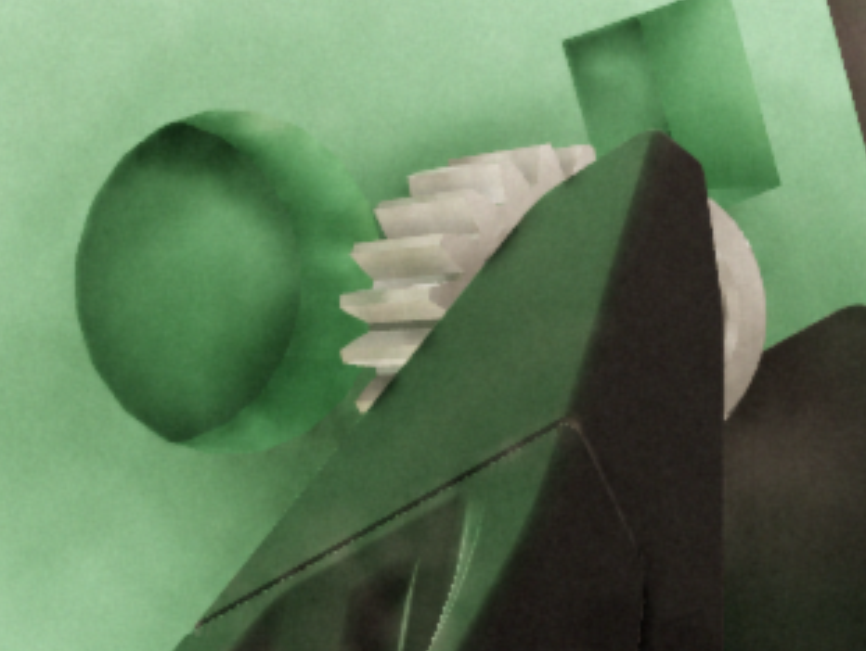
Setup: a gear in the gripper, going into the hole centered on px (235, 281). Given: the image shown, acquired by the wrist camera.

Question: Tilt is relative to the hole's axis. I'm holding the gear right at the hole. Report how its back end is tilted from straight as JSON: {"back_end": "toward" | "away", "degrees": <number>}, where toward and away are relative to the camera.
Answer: {"back_end": "away", "degrees": 3}

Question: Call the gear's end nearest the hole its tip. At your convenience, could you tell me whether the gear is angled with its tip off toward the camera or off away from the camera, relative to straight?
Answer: Toward

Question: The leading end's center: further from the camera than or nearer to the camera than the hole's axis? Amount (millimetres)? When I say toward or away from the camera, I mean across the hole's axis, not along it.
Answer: further, 14 mm

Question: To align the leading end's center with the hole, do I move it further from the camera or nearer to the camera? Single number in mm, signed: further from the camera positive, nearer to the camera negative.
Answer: -14

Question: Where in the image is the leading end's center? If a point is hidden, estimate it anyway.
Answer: [481, 324]

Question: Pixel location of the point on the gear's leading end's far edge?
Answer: [612, 325]

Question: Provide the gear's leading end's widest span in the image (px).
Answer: 334 px

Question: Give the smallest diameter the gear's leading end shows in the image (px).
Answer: 271 px

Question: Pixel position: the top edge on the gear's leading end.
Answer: [477, 157]

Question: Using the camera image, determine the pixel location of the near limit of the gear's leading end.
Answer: [338, 324]

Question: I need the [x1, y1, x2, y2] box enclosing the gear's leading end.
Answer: [340, 158, 611, 492]

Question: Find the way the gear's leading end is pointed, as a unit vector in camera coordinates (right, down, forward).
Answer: [-0.59, 0.09, 0.80]

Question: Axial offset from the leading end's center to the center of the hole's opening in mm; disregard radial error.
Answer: 9 mm

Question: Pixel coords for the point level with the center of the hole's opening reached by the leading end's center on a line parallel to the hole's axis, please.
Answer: [411, 323]
